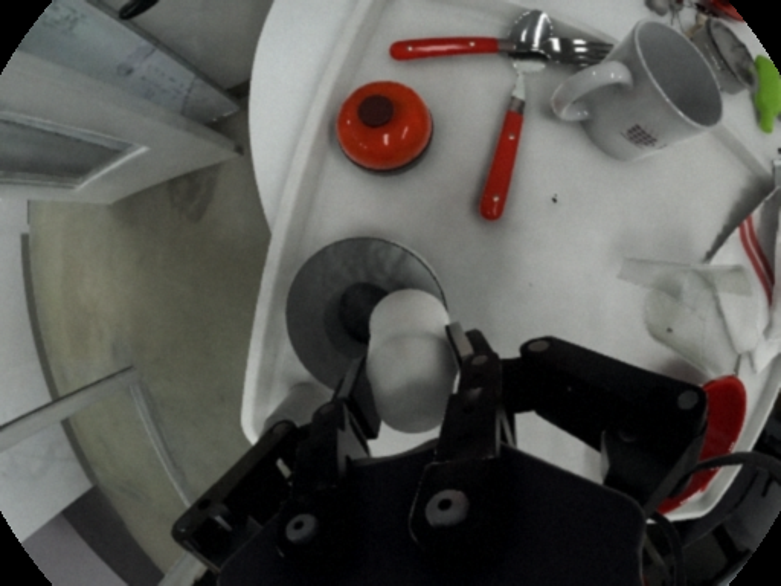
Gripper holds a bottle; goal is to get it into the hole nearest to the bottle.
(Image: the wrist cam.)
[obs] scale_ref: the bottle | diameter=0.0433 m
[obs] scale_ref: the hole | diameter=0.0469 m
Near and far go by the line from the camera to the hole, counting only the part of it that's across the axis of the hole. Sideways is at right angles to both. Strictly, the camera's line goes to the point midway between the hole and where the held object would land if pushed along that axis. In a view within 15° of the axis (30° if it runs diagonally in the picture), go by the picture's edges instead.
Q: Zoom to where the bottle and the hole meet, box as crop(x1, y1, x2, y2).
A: crop(300, 200, 640, 540)
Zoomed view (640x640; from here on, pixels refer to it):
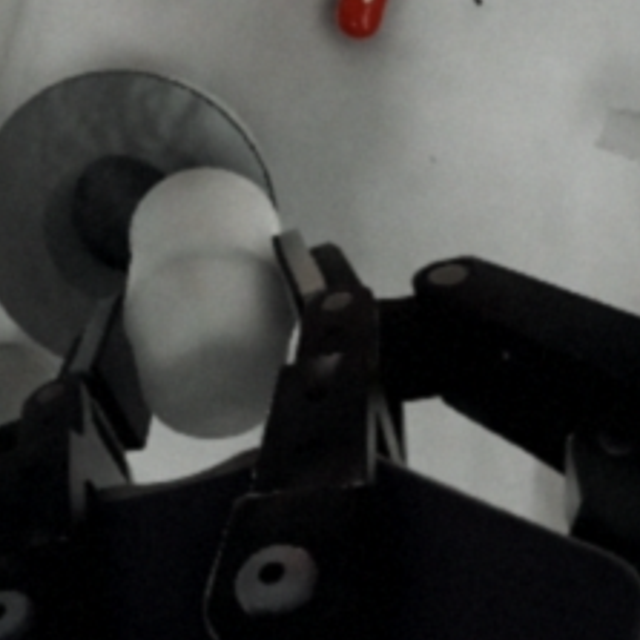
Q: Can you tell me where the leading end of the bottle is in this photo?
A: [205, 237]
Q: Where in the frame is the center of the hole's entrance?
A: [116, 232]
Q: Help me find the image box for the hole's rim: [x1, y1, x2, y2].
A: [43, 155, 192, 304]
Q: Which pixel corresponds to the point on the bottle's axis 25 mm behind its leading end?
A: [207, 280]
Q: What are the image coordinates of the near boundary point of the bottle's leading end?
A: [244, 176]
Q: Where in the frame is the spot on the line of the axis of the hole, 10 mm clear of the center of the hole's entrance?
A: [109, 240]
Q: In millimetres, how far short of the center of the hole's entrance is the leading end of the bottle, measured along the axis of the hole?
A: Can't tell exactly from this far: roughly 0 to 8 mm. A closer look would help.
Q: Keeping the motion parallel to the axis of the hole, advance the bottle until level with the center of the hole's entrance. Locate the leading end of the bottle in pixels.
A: [206, 233]
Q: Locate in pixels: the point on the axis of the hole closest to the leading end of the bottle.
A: [112, 236]
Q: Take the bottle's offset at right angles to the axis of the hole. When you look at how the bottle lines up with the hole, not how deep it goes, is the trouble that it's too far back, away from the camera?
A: No
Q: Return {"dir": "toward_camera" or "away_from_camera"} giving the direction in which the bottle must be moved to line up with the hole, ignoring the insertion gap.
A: {"dir": "away_from_camera"}
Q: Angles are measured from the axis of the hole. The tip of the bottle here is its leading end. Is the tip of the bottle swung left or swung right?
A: It's swung left.
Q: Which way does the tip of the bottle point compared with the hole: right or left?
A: Left
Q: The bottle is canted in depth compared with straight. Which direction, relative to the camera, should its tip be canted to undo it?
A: Away from the camera
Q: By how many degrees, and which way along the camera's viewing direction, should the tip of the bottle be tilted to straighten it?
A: 7° away from the camera
